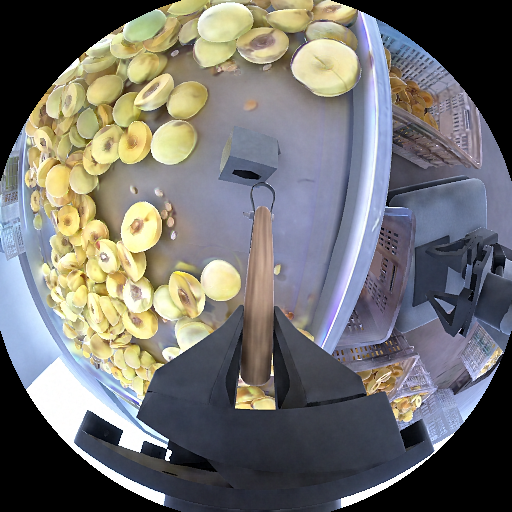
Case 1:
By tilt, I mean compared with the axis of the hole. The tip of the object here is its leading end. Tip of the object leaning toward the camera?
No

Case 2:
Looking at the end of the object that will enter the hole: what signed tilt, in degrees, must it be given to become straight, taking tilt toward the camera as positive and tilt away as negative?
8°

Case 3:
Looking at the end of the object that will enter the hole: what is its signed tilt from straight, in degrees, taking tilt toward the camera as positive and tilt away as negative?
-8°

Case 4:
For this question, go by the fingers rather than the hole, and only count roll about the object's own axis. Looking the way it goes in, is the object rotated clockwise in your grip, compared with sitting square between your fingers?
Yes

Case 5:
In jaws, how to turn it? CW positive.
-9°

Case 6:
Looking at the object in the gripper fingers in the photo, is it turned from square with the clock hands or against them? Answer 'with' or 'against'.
with

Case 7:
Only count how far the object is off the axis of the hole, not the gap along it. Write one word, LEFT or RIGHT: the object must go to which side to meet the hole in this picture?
LEFT
